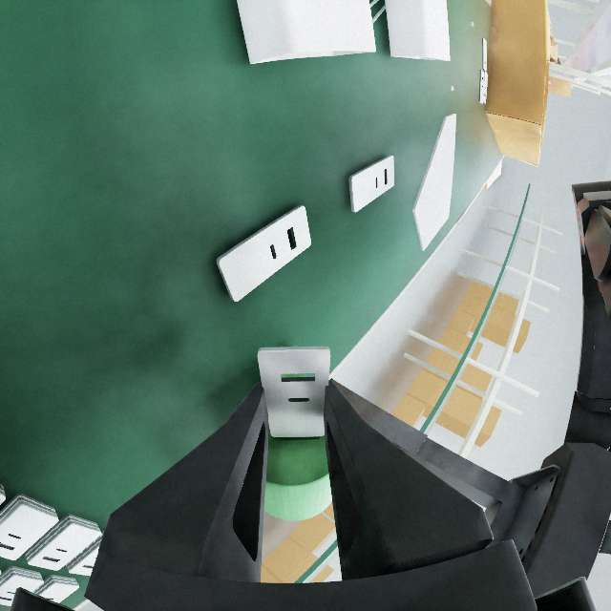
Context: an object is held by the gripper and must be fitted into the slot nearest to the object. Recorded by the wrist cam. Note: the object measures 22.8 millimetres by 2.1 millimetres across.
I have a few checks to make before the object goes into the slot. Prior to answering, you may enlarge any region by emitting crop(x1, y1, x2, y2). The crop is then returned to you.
crop(240, 320, 400, 480)
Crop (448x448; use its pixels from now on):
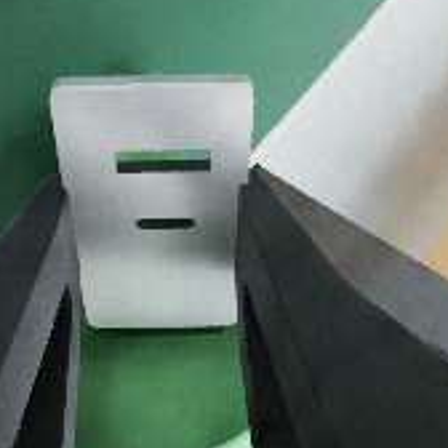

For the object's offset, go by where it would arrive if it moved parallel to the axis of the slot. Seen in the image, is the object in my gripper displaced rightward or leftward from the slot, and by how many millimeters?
Rightward, 3 mm

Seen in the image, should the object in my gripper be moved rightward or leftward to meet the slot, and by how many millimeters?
Leftward, 3 mm

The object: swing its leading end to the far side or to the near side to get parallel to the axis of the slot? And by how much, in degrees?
Near side, 0.6 deg

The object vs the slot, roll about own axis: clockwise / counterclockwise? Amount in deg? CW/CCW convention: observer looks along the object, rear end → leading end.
Clockwise, 1.5 deg

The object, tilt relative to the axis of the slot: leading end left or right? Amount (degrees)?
Right, 0.9 deg

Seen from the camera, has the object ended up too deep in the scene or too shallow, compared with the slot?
Too shallow

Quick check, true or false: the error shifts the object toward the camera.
True
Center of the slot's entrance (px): (144, 323)
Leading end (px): (163, 321)
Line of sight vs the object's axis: 31.0 deg
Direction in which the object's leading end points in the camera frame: [0.01, 0.82, 0.57]
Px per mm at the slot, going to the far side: 5.3
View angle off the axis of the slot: 31.6 deg
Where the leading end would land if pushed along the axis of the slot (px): (163, 330)
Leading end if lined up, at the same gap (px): (143, 314)
